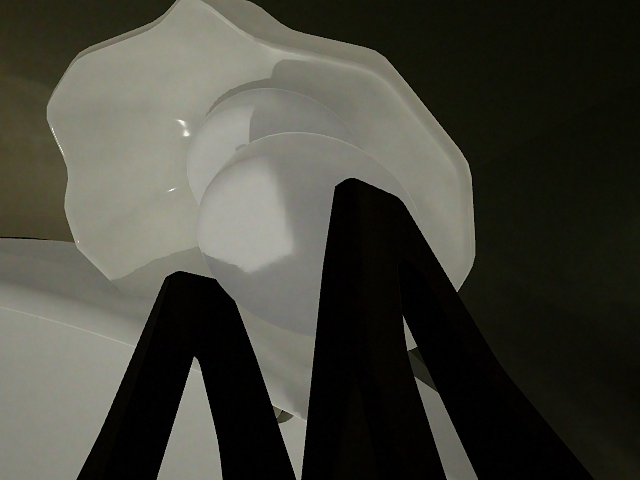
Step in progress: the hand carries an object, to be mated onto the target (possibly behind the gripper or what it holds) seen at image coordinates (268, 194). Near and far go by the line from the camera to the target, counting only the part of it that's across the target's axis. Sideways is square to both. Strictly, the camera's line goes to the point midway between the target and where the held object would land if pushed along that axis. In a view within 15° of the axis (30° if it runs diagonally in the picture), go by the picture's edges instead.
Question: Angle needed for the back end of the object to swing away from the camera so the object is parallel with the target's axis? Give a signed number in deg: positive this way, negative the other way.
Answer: 1

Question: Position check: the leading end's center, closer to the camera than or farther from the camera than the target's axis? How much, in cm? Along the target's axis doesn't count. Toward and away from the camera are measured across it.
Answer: Closer, 1.6 cm

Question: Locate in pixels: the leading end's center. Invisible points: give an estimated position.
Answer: (318, 222)

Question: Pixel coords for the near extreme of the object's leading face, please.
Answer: (361, 144)

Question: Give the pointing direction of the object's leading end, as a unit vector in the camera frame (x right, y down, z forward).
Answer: [0.29, -0.60, 0.74]

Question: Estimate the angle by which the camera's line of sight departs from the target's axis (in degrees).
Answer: 42°

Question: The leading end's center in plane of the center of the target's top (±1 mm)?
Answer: No

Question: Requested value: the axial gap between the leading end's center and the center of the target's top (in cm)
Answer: 1.8 cm

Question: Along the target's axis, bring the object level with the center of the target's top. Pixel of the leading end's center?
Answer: (340, 172)
